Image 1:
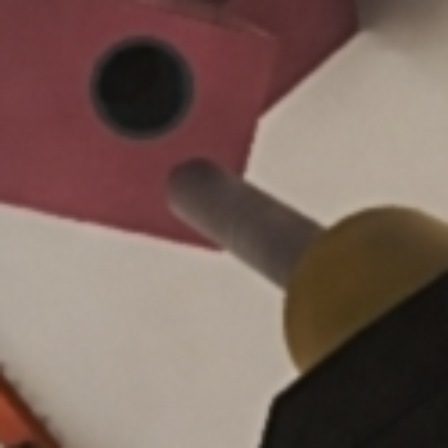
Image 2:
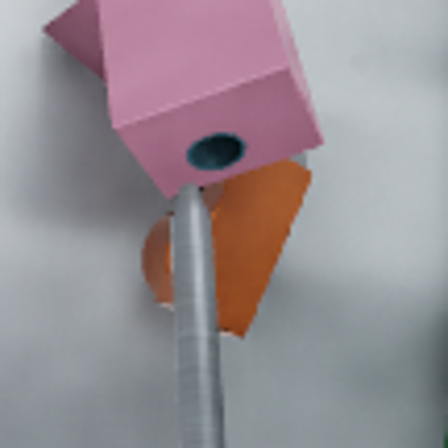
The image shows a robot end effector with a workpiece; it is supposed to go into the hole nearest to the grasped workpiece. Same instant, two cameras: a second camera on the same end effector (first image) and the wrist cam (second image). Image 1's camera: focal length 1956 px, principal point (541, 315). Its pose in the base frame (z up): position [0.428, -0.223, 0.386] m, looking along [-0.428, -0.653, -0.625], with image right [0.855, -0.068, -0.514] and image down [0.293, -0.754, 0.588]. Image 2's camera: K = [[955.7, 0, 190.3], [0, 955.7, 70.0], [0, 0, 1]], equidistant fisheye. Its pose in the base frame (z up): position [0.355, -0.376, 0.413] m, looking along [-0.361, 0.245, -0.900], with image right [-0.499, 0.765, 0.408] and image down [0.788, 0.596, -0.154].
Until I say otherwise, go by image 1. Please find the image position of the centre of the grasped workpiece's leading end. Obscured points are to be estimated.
(179, 179)
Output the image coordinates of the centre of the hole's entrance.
(142, 88)
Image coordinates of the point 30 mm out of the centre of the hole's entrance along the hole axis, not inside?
(196, 140)
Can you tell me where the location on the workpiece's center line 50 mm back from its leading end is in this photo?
(377, 305)
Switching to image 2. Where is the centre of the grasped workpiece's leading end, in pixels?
(188, 186)
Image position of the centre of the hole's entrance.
(216, 152)
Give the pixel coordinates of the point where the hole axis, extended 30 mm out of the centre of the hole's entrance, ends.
(249, 317)
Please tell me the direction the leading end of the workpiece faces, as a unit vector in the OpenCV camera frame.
[-0.05, -0.79, 0.62]
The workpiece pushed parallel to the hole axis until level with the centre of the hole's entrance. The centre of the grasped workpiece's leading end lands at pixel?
(180, 138)
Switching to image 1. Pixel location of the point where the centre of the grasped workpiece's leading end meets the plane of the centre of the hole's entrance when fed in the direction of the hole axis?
(163, 161)
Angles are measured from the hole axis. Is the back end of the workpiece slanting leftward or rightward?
It slants rightward.
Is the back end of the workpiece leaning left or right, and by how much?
Right, 7°
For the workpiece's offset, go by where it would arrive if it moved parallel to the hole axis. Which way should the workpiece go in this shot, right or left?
It should go left.
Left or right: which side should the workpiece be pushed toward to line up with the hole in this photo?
left
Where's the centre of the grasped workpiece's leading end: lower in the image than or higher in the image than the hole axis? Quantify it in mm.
Lower, 7.3 mm
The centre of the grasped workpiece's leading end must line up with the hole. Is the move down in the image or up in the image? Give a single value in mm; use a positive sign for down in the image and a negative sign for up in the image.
-7.3
